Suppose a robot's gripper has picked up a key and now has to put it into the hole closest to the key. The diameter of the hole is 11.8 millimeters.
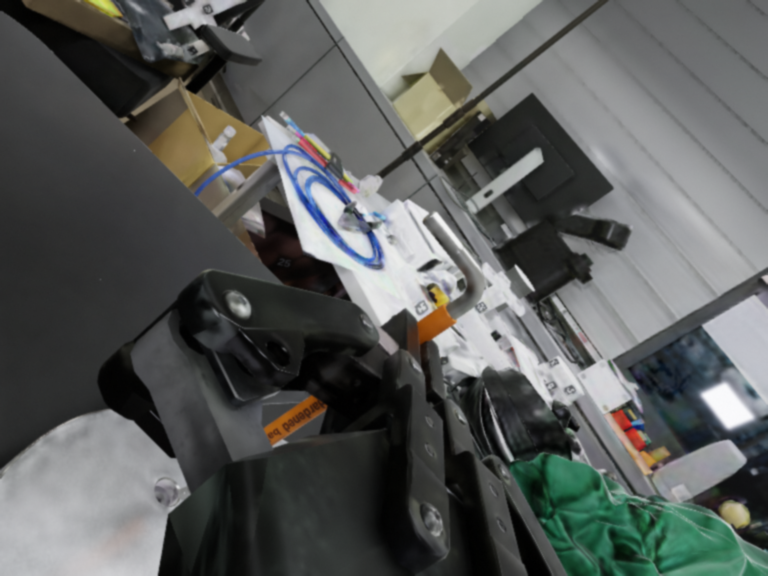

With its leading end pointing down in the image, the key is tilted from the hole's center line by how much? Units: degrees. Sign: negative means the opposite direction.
0
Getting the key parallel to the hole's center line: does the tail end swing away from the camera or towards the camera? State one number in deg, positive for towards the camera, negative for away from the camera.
-2
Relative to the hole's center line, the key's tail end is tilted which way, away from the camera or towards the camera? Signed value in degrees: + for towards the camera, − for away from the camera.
+2
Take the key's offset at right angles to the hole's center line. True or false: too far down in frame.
True
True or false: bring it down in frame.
False
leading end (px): [182, 495]
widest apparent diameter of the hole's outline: 28 px
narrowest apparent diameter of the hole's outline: 23 px
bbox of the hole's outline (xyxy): [155, 478, 179, 505]
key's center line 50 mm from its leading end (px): [263, 439]
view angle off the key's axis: 43 deg
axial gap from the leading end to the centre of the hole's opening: 5.4 mm
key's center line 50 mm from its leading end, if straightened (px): [265, 437]
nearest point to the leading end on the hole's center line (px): [176, 485]
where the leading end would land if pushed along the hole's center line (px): [173, 501]
